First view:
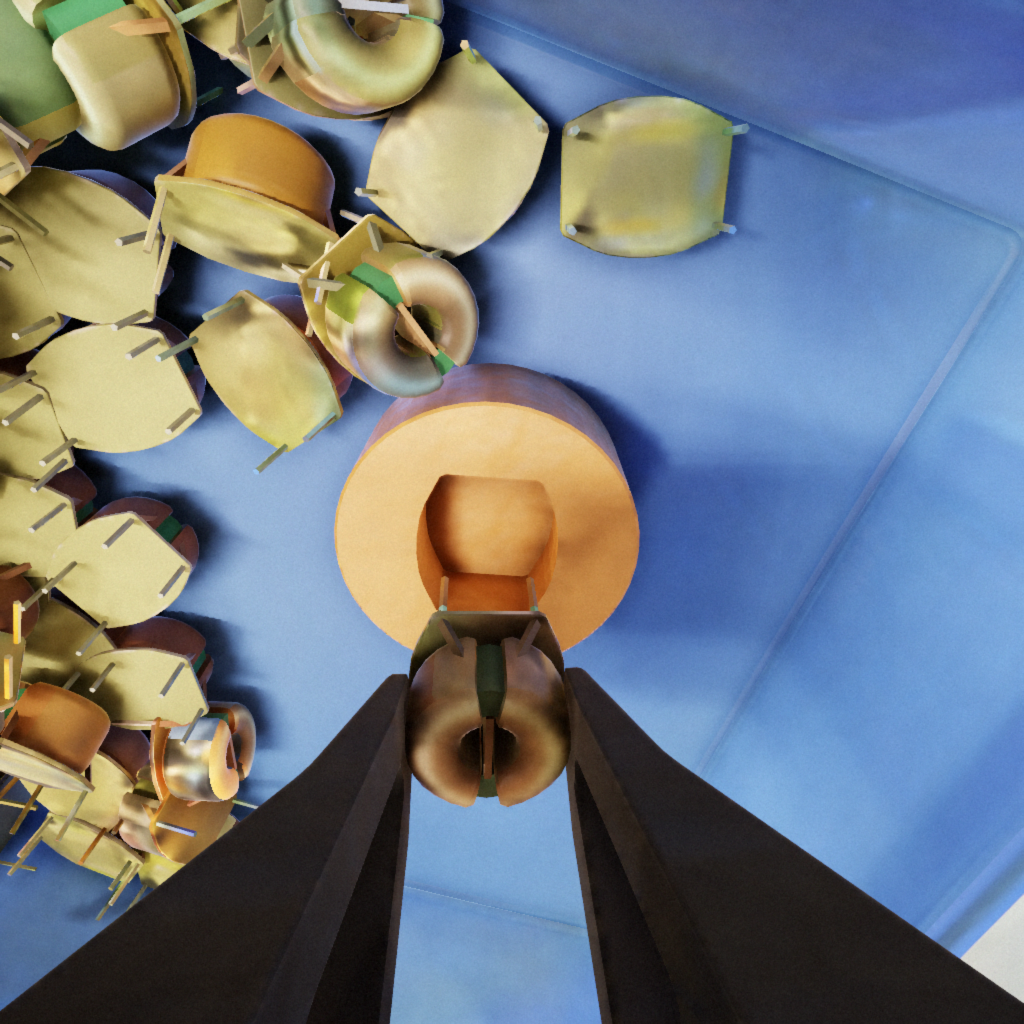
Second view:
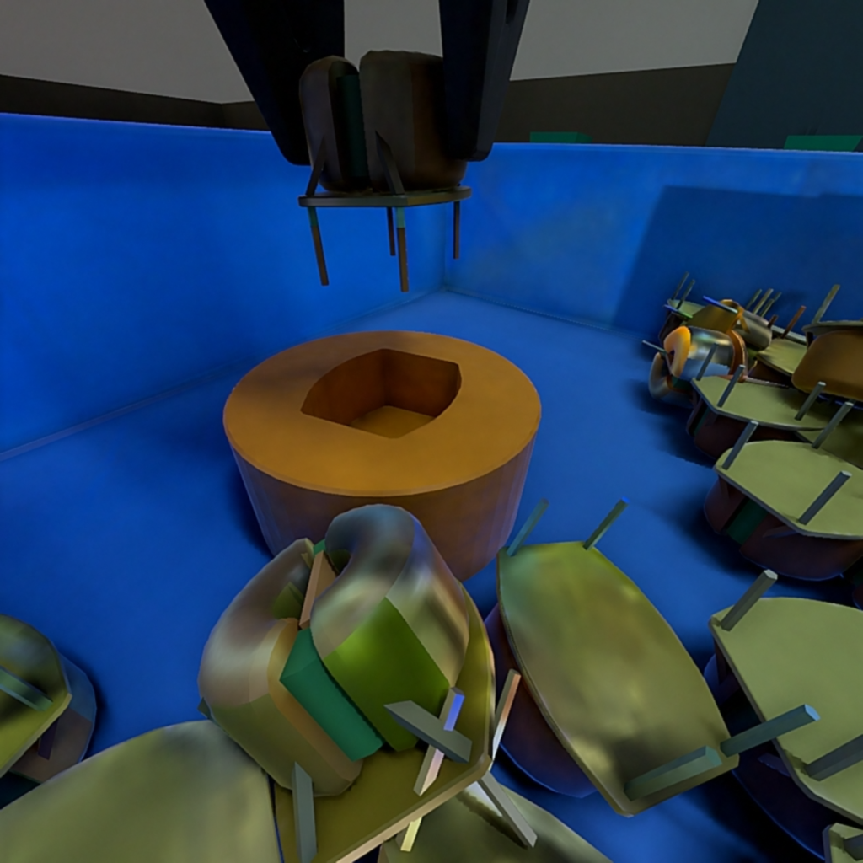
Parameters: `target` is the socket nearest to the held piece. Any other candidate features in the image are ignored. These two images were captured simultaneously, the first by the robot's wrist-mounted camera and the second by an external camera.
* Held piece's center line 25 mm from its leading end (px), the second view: [386, 105]
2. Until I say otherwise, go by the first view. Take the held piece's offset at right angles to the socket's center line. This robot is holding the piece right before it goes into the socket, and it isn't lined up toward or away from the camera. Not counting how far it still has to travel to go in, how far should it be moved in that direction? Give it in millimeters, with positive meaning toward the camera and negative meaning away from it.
+7.6 mm
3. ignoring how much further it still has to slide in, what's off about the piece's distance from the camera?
it's too far
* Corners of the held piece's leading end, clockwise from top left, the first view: [441, 575], [533, 576], [525, 700], [441, 700]
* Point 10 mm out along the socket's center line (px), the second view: [386, 341]
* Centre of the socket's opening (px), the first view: [486, 549]
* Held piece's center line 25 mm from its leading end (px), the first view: [488, 736]
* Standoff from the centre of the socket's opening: 22.0 mm
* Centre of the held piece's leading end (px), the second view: [398, 270]
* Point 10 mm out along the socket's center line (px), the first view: [485, 574]
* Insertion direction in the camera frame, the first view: [0.00, -0.45, 0.89]
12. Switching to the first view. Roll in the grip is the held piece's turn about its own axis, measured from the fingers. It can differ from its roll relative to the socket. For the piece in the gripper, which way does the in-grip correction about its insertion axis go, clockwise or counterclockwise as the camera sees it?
counterclockwise
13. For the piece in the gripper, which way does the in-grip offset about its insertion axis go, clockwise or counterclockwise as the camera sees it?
clockwise
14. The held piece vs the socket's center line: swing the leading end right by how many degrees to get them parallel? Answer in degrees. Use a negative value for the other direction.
3.3
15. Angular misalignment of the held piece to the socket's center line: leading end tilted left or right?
Left
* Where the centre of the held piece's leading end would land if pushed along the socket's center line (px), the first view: [489, 580]
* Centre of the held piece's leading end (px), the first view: [485, 641]
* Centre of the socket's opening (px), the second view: [388, 384]
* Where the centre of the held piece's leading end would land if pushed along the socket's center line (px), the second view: [400, 369]
